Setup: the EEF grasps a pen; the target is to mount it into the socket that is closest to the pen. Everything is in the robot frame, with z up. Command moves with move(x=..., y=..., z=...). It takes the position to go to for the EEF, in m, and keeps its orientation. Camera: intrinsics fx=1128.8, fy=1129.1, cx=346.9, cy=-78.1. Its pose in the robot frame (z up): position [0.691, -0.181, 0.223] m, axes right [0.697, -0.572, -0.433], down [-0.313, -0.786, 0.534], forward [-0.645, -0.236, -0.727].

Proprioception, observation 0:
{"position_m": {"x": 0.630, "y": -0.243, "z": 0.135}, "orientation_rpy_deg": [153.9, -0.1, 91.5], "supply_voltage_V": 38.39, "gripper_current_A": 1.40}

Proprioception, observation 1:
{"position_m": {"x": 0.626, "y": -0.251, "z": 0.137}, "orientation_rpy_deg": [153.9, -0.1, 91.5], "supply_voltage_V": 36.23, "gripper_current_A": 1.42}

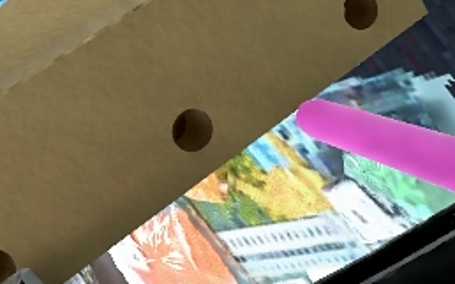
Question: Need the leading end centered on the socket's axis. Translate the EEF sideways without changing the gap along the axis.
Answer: move(x=0.621, y=-0.247, z=0.148)
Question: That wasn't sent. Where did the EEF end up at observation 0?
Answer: {"x": 0.630, "y": -0.243, "z": 0.135}
